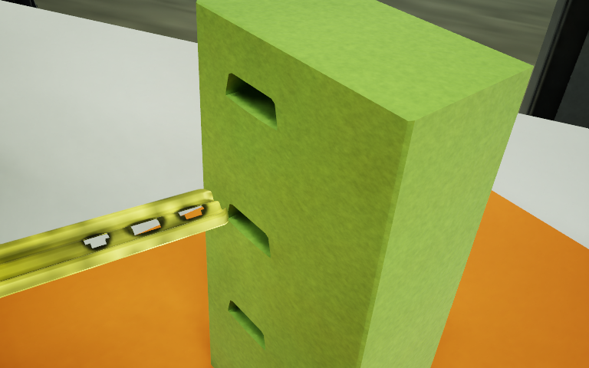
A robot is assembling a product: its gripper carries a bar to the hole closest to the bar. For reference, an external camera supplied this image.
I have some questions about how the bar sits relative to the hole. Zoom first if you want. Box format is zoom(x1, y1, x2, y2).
zoom(0, 18, 350, 368)
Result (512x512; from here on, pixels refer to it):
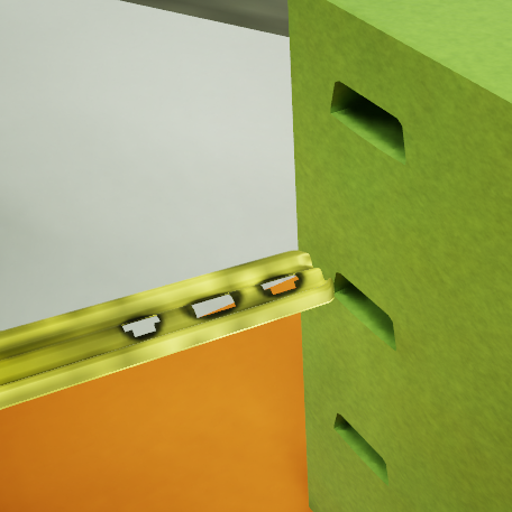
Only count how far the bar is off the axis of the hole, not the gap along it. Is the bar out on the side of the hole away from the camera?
No
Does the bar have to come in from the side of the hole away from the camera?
No
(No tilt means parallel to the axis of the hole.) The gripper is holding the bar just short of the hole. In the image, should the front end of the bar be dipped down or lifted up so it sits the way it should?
up
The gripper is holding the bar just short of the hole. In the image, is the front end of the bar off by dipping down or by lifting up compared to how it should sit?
down
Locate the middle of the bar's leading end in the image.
(319, 270)
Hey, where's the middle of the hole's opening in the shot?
(363, 308)
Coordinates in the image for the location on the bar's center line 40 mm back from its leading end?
(54, 349)
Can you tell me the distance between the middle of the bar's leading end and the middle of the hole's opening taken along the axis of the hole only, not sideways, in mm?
9 mm
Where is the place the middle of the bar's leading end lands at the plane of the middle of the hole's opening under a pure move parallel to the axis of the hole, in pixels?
(363, 250)
